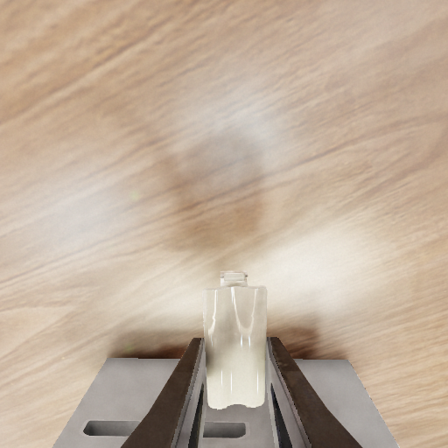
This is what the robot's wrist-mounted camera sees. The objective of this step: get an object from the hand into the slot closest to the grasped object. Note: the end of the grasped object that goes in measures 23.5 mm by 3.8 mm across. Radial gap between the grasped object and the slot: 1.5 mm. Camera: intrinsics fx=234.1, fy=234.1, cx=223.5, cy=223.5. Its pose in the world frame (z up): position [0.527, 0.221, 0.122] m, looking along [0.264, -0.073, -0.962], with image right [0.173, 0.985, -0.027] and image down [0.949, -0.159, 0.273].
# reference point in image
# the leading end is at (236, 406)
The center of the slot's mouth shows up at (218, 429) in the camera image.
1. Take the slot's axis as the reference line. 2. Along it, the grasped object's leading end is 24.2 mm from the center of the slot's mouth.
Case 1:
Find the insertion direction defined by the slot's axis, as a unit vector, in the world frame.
[0.99, -0.15, 0.00]

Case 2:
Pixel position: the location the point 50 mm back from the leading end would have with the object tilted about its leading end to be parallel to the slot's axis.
(235, 303)

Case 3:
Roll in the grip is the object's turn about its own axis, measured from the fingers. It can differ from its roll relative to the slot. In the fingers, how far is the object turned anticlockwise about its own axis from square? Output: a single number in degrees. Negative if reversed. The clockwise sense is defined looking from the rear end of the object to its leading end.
+3

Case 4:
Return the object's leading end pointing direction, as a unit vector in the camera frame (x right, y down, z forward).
[0.02, 0.97, 0.26]

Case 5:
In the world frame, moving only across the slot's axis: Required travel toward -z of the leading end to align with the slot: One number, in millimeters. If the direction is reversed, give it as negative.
+6.8

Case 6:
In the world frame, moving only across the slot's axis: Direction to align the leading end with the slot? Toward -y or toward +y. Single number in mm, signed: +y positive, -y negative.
-8.6

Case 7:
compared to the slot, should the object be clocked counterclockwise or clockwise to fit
clockwise

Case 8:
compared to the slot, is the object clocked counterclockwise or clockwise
counterclockwise

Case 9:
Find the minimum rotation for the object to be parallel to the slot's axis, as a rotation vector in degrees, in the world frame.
[0, 1, 0]

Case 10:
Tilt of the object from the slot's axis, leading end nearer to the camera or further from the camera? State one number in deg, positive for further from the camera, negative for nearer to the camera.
-1

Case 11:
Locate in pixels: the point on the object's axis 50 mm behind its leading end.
(234, 302)

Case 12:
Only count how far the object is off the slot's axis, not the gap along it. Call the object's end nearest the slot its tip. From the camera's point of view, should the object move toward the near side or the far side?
Toward the far side.

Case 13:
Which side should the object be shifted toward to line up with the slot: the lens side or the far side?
the far side
